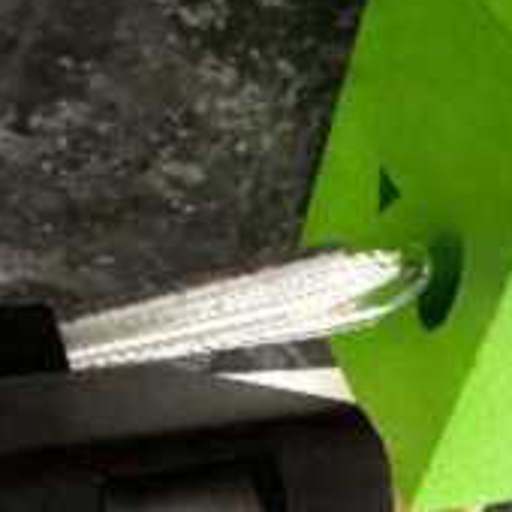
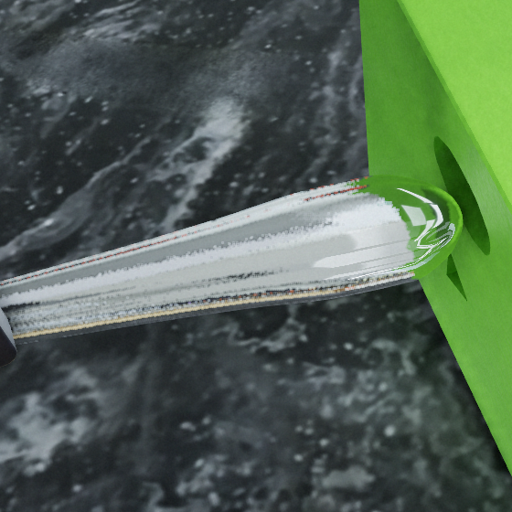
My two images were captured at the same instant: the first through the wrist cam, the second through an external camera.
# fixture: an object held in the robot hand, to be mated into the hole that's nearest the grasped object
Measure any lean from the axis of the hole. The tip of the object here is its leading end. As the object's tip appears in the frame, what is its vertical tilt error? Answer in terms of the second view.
Tip tilted down

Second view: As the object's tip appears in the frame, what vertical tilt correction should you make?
Tip tilted up

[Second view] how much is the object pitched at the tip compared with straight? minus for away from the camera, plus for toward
-9°

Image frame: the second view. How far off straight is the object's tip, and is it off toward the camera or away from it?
9°, away from the camera

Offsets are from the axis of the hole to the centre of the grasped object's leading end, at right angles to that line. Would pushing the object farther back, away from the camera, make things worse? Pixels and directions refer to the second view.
Yes

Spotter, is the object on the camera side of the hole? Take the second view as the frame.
No

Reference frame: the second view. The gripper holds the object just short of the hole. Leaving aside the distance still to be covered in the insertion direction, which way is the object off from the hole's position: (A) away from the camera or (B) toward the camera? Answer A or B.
A

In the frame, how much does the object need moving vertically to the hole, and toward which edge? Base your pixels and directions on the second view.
3 mm, toward the top edge

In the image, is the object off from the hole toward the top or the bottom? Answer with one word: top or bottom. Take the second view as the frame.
bottom
